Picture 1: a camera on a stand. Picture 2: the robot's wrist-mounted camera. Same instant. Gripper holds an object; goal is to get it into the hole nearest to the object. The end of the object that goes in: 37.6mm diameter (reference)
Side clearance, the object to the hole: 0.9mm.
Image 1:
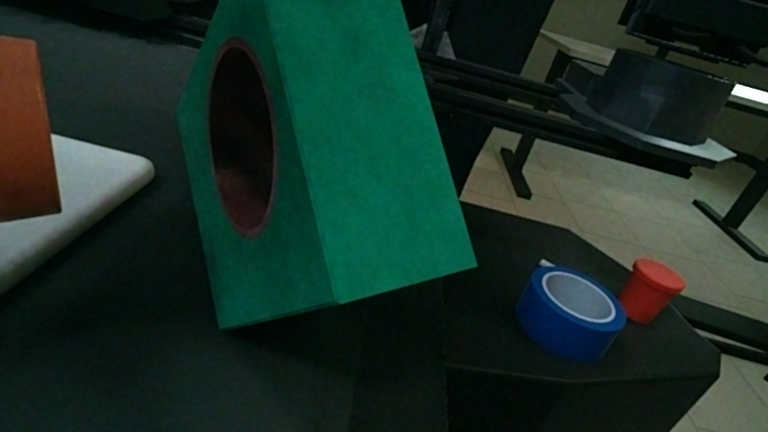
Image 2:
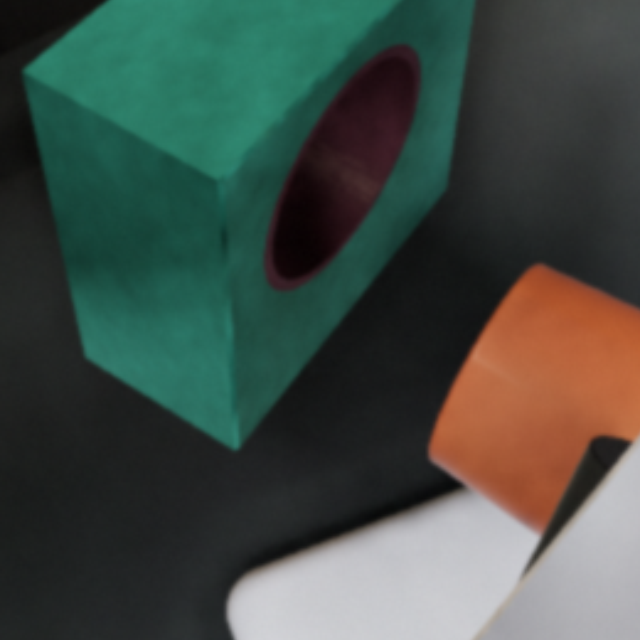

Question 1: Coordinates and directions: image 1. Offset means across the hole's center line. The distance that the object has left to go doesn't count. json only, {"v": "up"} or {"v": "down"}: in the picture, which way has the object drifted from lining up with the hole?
{"v": "up"}
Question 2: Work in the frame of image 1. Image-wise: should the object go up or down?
Down
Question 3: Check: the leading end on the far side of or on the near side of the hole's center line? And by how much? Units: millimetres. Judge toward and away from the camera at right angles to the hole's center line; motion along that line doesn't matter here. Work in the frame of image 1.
17 mm to the far side
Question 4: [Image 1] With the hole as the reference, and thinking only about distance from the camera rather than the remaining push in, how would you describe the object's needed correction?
Closer to the camera
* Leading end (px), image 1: (50, 130)
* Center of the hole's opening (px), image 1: (237, 142)
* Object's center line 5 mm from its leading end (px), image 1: (18, 130)
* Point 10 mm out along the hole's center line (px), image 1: (188, 142)
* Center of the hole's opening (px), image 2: (347, 169)
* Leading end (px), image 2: (485, 360)
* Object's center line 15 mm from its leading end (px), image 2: (571, 409)
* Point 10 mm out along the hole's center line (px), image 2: (401, 198)
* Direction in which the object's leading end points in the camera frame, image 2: [-0.86, -0.45, 0.24]
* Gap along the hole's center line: 33 mm
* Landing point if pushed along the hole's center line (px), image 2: (311, 261)
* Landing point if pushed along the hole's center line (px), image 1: (213, 129)
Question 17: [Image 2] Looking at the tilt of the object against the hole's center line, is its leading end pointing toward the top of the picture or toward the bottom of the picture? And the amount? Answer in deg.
1° up
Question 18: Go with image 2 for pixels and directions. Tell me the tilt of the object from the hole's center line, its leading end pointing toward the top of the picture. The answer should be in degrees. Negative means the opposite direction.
1
